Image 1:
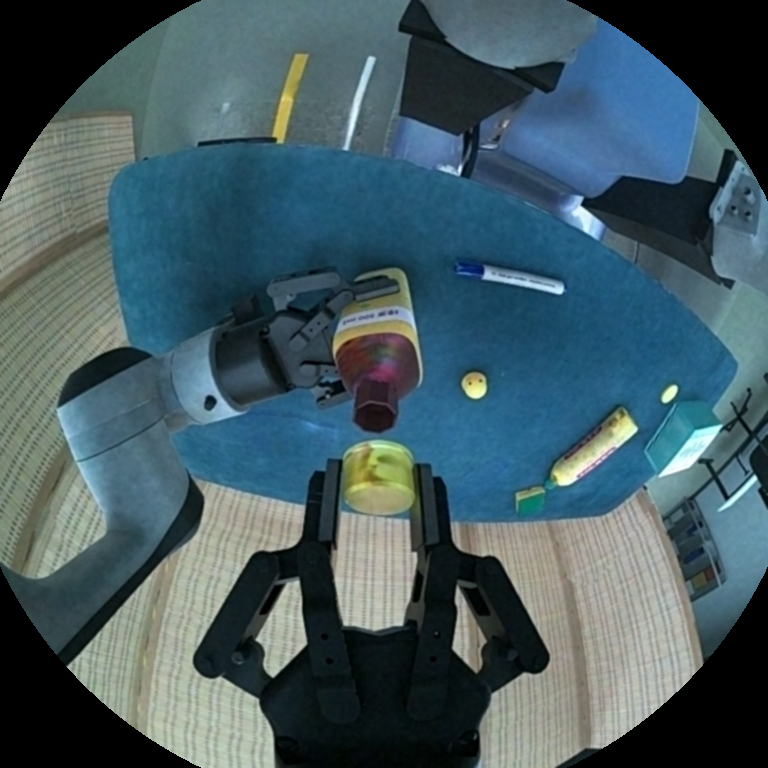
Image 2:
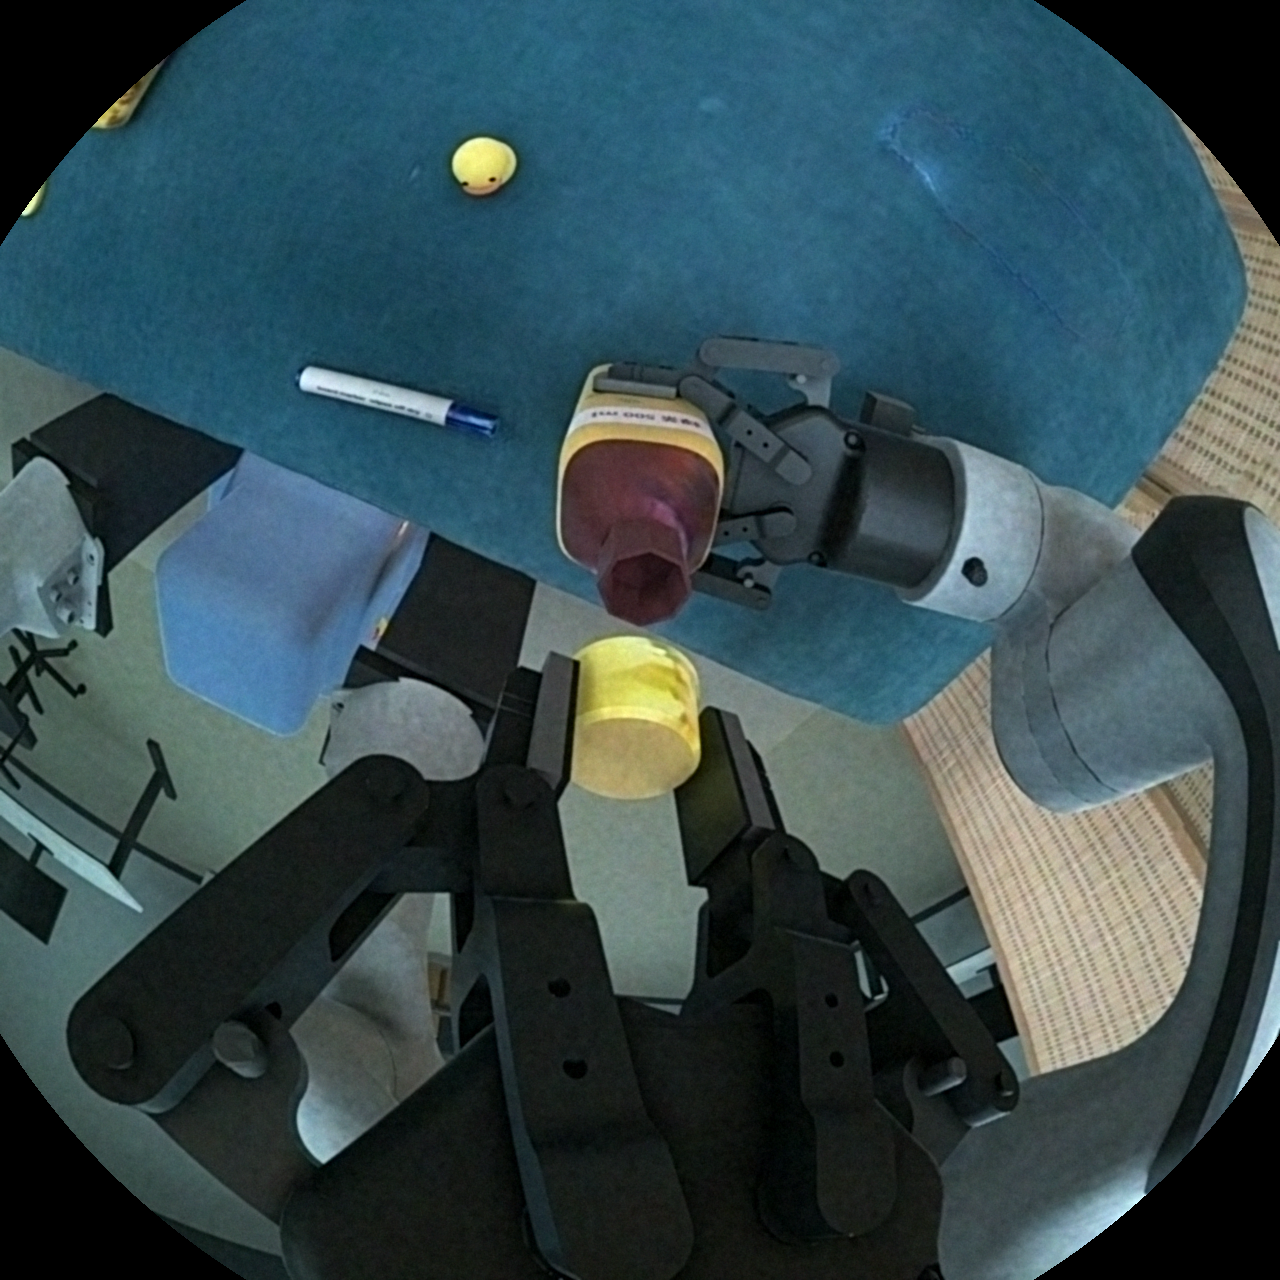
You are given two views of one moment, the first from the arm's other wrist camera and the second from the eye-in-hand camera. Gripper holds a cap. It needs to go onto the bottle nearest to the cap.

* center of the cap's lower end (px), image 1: [378, 460]
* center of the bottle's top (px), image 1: [374, 418]
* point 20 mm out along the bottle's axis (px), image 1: [373, 444]
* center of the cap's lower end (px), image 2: [630, 689]
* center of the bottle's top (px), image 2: [645, 589]
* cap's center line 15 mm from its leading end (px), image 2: [629, 735]
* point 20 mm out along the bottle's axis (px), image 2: [648, 633]
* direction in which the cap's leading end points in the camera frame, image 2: [0.00, -0.61, 0.79]
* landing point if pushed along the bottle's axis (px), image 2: [628, 603]
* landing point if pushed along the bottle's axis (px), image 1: [379, 410]
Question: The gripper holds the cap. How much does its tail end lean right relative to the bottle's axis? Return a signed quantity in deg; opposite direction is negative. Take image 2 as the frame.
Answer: -2
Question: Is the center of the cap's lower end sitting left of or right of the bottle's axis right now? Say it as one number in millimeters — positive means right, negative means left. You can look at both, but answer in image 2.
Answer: -5.0
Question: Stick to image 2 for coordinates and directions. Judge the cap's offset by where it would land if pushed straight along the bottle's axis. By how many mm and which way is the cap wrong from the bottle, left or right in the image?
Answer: 5.0 mm left
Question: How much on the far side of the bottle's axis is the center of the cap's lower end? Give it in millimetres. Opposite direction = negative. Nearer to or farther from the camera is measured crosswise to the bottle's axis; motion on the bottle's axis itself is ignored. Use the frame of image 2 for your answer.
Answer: 4.8
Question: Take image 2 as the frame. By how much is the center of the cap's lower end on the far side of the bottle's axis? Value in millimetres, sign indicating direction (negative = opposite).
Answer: 4.8
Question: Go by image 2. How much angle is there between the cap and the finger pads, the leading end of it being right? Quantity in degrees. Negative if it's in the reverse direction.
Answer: 0
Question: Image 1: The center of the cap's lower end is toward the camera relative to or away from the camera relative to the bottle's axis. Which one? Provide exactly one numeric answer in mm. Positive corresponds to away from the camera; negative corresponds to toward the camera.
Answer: -6.4
